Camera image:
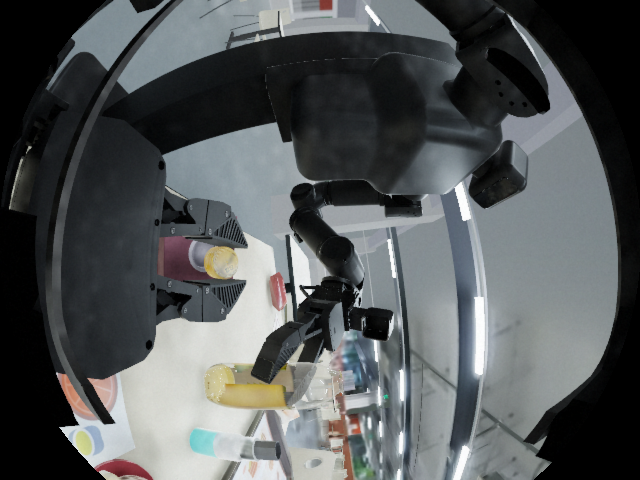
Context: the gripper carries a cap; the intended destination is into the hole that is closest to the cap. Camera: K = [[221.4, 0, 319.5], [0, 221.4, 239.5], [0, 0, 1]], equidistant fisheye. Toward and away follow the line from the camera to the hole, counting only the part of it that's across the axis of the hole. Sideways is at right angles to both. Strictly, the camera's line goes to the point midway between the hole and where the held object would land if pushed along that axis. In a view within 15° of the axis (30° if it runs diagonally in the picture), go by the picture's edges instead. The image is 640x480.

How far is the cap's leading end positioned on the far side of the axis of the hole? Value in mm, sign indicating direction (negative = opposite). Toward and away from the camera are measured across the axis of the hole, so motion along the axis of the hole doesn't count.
+3.4
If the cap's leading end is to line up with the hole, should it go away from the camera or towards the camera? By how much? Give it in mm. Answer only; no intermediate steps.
towards, 3.4 mm
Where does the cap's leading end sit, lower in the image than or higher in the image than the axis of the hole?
lower
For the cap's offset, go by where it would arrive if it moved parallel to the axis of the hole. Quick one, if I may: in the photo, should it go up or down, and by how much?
Up, 4.3 mm
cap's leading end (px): (217, 262)
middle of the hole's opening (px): (206, 253)
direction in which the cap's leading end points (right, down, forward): [-0.85, 0.04, 0.53]
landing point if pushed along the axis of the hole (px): (207, 258)
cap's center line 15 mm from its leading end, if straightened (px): (224, 265)
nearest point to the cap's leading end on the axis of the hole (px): (216, 257)
